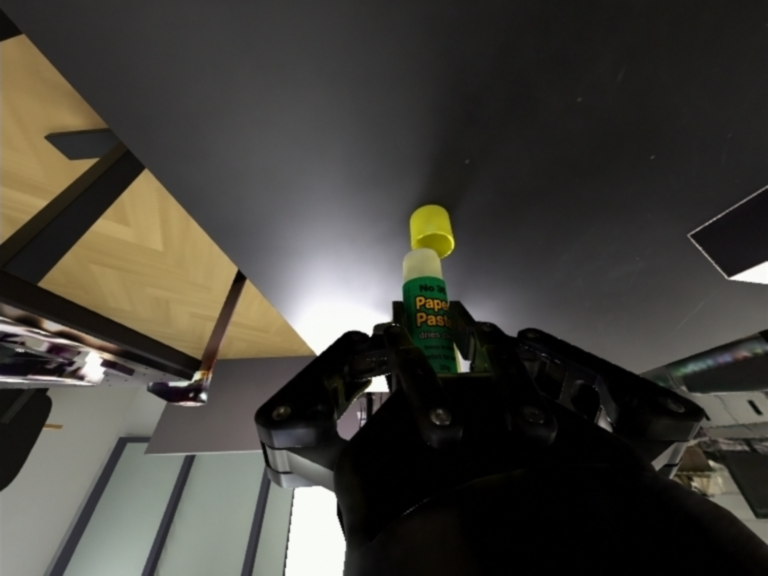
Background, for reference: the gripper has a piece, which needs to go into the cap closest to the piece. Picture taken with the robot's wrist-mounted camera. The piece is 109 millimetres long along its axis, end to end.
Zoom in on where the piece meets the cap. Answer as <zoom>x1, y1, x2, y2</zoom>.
<zoom>310, 150, 530, 370</zoom>
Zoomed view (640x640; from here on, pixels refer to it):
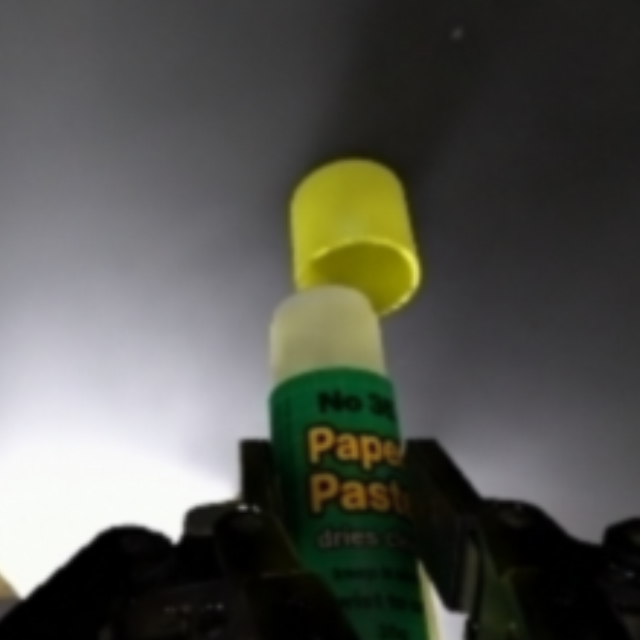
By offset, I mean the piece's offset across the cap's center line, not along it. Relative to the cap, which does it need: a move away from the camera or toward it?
toward
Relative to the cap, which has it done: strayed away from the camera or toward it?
away
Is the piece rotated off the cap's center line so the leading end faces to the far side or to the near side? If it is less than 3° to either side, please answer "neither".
near side
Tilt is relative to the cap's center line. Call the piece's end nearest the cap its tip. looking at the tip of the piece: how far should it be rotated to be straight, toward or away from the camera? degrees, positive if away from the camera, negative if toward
+7°
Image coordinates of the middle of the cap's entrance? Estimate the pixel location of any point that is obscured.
[357, 283]
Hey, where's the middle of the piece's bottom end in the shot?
[322, 312]
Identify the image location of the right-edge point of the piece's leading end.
[371, 305]
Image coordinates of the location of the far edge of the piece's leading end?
[326, 337]
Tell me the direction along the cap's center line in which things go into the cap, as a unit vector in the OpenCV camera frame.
[0.01, -0.83, 0.55]
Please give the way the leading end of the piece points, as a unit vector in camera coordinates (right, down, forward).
[-0.02, -0.89, 0.45]
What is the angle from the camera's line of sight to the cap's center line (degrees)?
48°
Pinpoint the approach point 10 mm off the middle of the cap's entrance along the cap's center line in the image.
[361, 313]
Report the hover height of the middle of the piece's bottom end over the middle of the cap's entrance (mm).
3.2 mm
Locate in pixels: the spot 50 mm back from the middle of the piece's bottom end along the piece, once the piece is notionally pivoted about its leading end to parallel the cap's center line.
[339, 488]
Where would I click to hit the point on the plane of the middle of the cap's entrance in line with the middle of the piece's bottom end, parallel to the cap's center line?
[321, 302]
